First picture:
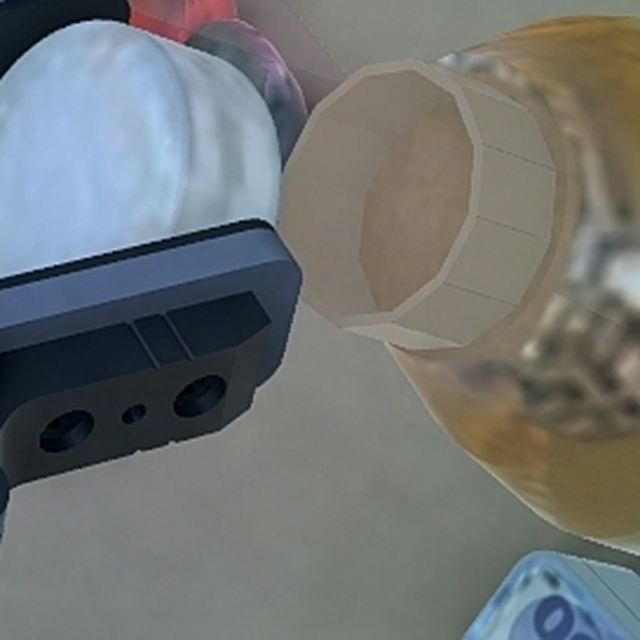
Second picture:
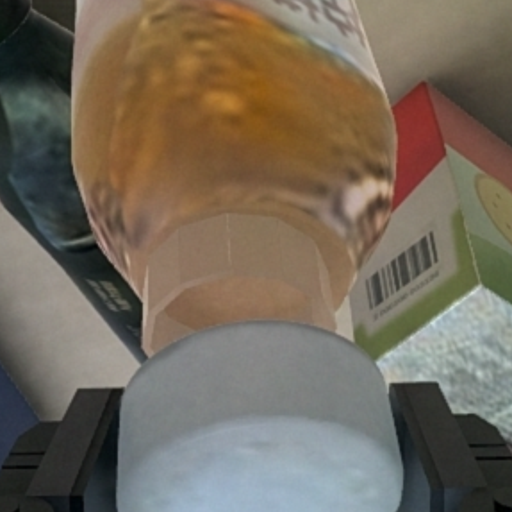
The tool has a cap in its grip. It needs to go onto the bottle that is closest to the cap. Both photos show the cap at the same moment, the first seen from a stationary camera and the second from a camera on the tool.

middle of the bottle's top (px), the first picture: (376, 192)
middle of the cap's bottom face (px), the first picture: (164, 216)
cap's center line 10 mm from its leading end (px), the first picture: (102, 196)
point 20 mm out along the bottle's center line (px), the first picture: (259, 155)
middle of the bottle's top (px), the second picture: (239, 338)
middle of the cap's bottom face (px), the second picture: (253, 406)
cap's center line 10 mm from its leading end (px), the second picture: (258, 465)
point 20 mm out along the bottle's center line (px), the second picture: (244, 435)
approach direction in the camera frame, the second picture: [-0.06, -0.66, 0.75]
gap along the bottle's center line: 24.3 mm
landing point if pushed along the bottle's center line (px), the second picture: (246, 286)
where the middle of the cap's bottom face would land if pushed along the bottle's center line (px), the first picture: (307, 258)
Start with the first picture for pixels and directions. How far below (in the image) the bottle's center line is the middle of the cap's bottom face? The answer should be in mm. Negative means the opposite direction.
10.0
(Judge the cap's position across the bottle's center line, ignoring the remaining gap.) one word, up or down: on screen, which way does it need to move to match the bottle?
up
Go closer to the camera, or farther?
Closer.
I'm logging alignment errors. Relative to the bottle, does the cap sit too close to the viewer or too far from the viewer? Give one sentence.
It sits too far from the viewer.
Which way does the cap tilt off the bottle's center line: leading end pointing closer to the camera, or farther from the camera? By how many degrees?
1° closer
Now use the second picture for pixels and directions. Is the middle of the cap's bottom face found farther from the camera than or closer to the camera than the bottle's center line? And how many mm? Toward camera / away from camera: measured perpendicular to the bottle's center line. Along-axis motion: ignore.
12.6 mm closer
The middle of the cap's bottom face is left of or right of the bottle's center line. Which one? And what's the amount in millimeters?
1.7 mm right
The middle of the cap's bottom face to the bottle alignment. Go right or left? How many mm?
1.7 mm left
